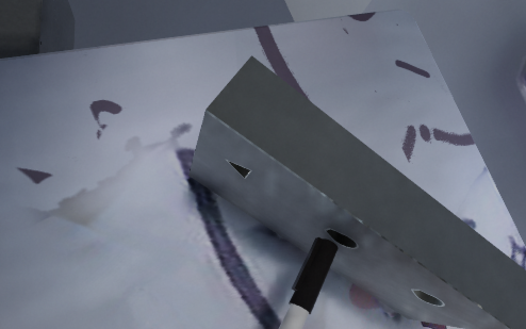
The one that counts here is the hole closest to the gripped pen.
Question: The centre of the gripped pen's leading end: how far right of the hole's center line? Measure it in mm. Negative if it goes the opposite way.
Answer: -5.3

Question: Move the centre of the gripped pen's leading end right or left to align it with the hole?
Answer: Right

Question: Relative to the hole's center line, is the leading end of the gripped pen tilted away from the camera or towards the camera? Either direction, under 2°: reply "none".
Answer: Away

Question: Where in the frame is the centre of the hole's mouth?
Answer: (341, 238)

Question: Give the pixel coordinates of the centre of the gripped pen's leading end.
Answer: (327, 242)

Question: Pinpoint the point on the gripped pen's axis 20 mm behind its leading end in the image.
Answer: (310, 279)

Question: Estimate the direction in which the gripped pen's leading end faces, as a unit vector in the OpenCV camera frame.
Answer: [0.41, -0.77, 0.49]

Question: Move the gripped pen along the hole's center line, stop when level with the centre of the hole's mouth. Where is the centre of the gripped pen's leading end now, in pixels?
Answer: (332, 232)

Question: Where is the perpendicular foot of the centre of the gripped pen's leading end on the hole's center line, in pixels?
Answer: (336, 248)

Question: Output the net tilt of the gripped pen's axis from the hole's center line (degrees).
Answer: 5
